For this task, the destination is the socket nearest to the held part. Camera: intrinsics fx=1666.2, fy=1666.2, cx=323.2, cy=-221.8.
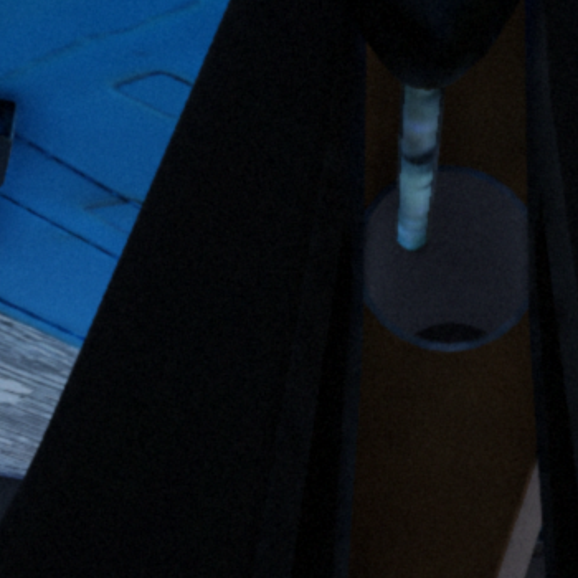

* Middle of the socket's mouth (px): (447, 255)
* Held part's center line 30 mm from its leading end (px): (424, 76)
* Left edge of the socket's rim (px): (360, 260)
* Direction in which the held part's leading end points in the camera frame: [0.02, 0.54, 0.84]
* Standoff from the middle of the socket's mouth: 0.9 mm
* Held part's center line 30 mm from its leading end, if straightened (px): (393, 62)
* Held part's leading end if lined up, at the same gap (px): (447, 250)
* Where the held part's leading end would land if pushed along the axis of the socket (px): (411, 249)
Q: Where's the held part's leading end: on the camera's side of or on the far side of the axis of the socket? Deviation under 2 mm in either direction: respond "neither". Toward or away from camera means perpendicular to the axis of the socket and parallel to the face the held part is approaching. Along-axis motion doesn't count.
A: neither
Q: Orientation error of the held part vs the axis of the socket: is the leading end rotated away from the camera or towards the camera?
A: Away
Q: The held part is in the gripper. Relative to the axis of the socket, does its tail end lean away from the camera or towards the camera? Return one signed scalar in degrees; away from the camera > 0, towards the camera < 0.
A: -2
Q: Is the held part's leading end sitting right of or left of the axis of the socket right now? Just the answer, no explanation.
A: Left
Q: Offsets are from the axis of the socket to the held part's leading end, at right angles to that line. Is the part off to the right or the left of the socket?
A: It's off to the left.
